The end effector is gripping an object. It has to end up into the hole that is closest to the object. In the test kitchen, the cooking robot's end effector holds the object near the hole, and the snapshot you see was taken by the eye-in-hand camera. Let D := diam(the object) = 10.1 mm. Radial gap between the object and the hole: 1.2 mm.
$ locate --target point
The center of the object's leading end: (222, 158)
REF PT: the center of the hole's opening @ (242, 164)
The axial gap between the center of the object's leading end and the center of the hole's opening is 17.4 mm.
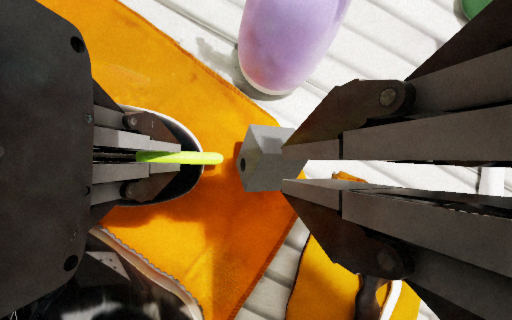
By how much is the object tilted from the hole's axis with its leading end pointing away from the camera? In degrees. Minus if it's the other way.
1
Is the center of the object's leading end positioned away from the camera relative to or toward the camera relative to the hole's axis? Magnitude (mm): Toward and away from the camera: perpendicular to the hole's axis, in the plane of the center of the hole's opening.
Can't tell exactly from this view: somewhere between 5 mm toward and 6 mm away. A closer look or another angle would help.
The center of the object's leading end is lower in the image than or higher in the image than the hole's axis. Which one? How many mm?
Higher, 5 mm
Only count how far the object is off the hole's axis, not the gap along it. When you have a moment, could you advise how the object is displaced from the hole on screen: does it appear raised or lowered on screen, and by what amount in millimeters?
Raised, 5 mm
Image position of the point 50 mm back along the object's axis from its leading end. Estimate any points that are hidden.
(157, 156)
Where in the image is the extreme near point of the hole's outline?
(245, 164)
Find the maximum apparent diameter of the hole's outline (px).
14 px
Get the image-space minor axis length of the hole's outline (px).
5 px
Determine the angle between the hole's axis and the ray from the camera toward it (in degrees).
69°
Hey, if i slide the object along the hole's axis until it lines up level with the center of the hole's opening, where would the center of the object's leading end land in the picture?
(241, 158)
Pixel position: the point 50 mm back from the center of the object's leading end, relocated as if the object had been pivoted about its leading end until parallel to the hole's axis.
(157, 157)
